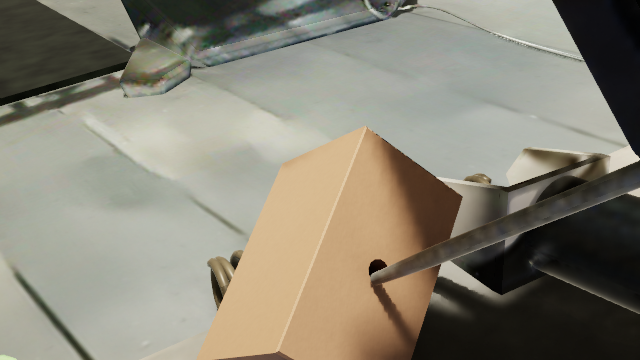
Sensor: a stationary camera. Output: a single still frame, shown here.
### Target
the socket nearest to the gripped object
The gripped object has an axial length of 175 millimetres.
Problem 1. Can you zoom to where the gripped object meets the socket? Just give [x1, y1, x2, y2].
[350, 210, 470, 330]
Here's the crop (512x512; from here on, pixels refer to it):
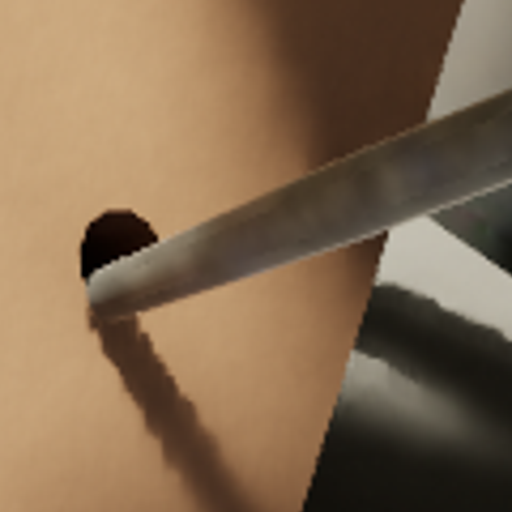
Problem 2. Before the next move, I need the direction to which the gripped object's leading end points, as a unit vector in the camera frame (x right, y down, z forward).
[-0.54, 0.32, 0.78]
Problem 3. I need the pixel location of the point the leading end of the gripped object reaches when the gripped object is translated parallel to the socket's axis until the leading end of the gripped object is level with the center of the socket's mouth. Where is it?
x=96, y=298
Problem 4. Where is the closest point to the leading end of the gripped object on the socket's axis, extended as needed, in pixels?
x=133, y=260
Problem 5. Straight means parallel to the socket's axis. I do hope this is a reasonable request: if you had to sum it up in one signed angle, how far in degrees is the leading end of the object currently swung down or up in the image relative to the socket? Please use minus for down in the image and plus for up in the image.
-6°
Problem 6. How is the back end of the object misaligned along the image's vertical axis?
Tilted up
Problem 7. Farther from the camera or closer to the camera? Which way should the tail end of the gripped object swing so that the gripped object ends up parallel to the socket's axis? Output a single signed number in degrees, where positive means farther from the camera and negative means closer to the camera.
-2
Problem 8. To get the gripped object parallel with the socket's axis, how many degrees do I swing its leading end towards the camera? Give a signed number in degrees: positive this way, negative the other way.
-2
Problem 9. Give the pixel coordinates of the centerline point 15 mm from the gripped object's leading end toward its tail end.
x=279, y=228
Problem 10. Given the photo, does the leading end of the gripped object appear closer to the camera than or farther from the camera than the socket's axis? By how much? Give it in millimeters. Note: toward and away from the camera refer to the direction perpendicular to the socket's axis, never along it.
2.3 mm closer
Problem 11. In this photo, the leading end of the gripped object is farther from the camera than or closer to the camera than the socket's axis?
Closer
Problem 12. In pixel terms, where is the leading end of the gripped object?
x=107, y=295
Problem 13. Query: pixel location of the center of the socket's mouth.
x=122, y=262
